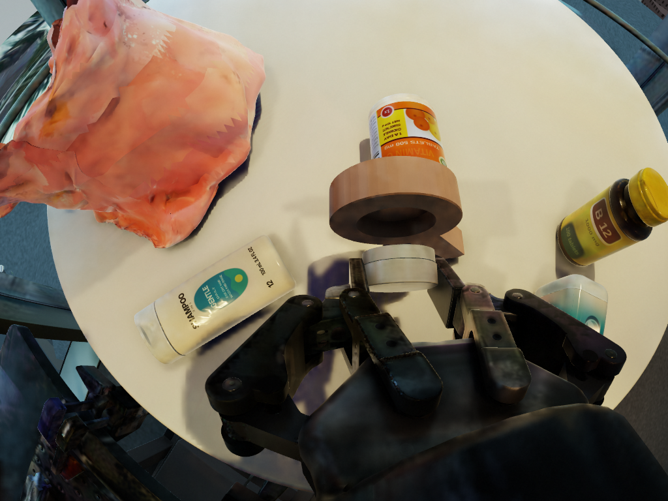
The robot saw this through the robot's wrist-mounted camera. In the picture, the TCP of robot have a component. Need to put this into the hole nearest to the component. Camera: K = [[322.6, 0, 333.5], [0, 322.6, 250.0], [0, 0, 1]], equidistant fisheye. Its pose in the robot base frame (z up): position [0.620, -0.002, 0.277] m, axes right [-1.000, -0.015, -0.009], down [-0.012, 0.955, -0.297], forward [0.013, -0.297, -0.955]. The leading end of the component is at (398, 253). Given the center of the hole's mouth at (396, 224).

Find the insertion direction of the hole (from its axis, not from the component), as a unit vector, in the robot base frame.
[0.02, -1.00, 0.00]

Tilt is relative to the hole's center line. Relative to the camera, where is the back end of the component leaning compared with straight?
Away from the camera

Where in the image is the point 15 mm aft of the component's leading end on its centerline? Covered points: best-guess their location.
(399, 282)

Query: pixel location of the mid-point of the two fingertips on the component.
(395, 274)

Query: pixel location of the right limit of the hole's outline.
(436, 221)

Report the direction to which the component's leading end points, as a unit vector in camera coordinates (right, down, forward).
[-0.01, -0.97, 0.24]

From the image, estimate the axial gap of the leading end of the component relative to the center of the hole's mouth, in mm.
16 mm

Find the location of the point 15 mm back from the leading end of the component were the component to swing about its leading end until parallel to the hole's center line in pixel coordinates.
(400, 282)

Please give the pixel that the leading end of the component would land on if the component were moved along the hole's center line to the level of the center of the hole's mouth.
(396, 224)
